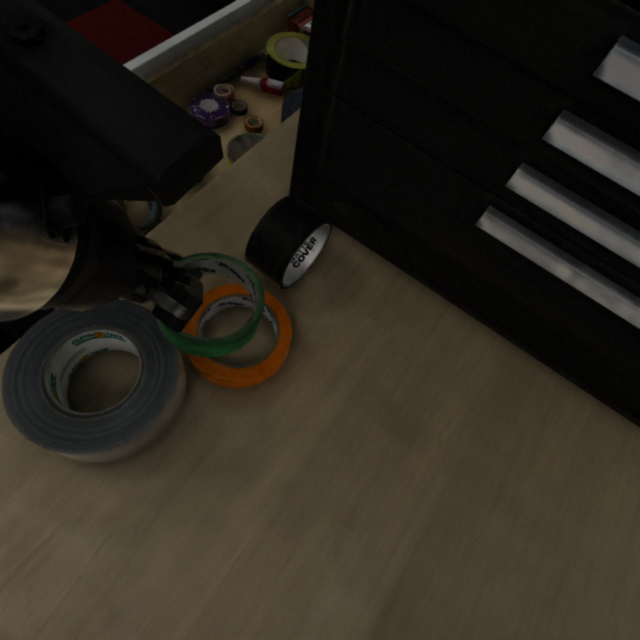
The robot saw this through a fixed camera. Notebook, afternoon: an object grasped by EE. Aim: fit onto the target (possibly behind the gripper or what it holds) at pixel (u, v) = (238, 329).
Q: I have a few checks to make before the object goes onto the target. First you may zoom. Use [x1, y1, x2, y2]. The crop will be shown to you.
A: [70, 170, 350, 450]
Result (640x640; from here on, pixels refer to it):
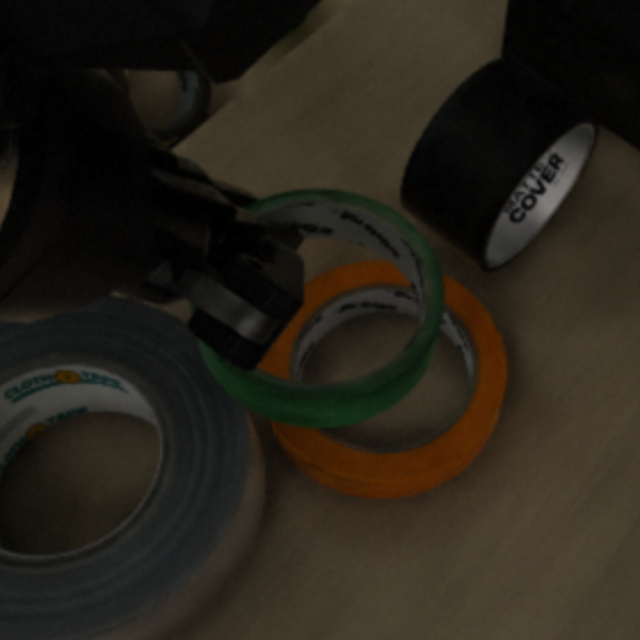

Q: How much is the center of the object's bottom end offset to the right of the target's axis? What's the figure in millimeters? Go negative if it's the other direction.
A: -24

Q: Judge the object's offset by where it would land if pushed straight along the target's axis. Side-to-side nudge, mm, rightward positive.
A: 24 mm

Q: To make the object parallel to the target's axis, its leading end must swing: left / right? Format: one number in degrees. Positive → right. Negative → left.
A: 3

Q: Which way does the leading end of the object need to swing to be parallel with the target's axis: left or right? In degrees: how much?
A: Right, 3 degrees
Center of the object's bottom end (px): (321, 320)
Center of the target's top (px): (385, 364)
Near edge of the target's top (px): (397, 482)
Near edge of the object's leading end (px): (330, 428)
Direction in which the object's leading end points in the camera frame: [-0.21, 0.45, 0.87]
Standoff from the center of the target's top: 48 mm
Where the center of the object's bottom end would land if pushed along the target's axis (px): (329, 370)
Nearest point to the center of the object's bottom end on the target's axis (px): (383, 314)
